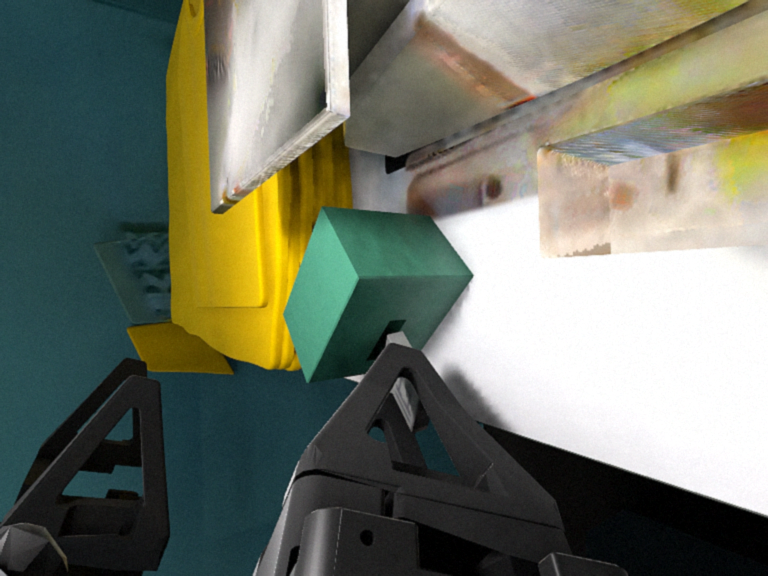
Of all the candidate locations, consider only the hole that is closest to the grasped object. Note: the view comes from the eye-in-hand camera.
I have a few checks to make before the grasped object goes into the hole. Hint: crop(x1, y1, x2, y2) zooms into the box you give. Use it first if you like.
crop(330, 290, 490, 450)
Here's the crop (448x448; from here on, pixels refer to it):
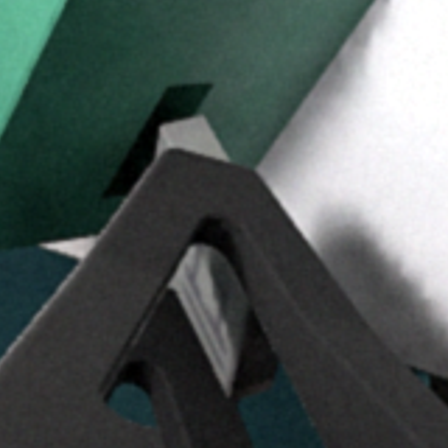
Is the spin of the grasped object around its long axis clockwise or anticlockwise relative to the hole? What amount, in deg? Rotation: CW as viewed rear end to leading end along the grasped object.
anticlockwise, 16 degrees
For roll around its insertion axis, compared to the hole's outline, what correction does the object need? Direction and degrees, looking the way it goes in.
Clockwise 16°
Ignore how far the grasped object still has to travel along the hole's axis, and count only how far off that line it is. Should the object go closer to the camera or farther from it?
Closer
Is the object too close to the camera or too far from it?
Too far
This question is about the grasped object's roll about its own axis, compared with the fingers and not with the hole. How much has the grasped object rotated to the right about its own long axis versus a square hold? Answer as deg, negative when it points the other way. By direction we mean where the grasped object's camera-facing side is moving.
-16
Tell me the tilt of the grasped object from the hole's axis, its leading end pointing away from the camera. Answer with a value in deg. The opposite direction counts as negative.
6
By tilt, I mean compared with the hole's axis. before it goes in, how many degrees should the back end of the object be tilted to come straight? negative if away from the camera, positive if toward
-6°
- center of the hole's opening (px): (156, 142)
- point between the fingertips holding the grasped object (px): (174, 229)
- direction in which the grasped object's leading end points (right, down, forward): [-0.37, -0.66, 0.66]
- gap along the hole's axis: 4.4 mm
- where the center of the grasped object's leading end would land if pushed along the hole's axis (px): (160, 149)
